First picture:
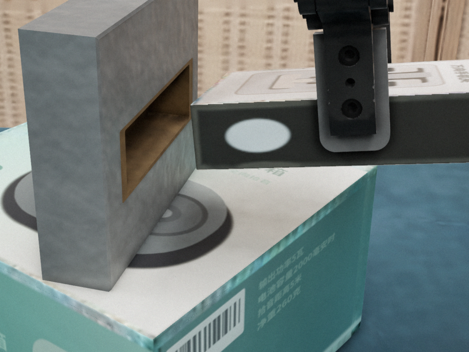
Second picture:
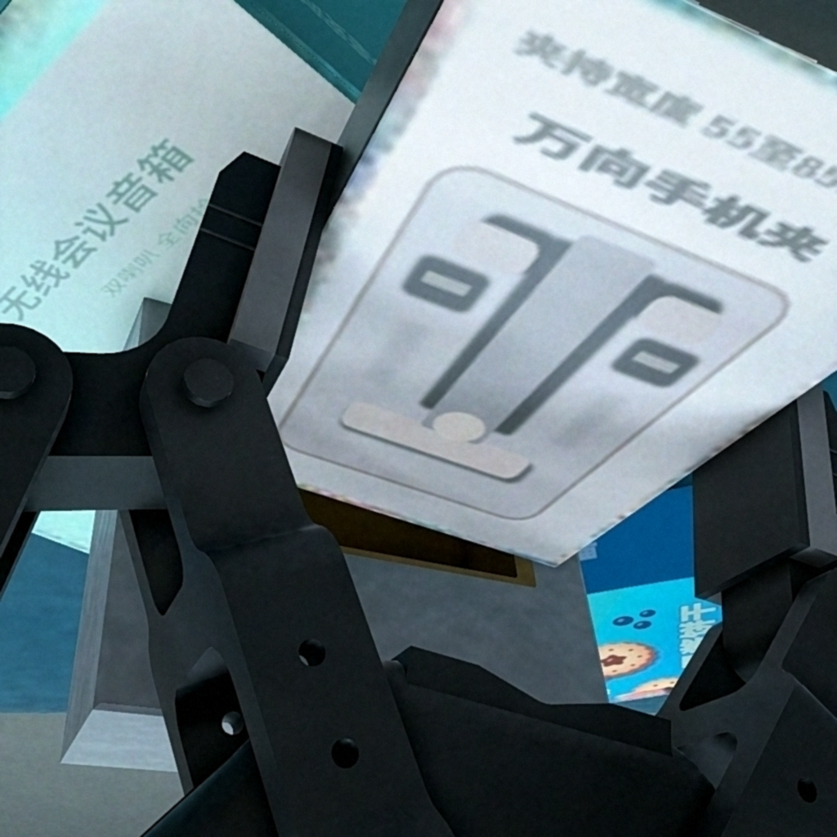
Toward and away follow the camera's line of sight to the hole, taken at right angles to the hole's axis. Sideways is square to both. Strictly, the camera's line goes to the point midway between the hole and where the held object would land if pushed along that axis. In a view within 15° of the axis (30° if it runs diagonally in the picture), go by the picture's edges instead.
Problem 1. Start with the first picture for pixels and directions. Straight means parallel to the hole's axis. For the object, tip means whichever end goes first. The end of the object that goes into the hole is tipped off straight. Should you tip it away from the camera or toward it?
away
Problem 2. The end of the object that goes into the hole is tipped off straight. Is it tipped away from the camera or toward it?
toward
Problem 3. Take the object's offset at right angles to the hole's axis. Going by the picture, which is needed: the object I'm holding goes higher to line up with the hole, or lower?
lower
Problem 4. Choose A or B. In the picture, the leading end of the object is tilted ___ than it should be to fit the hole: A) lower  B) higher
A
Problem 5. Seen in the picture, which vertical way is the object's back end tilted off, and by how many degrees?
Up, 10°
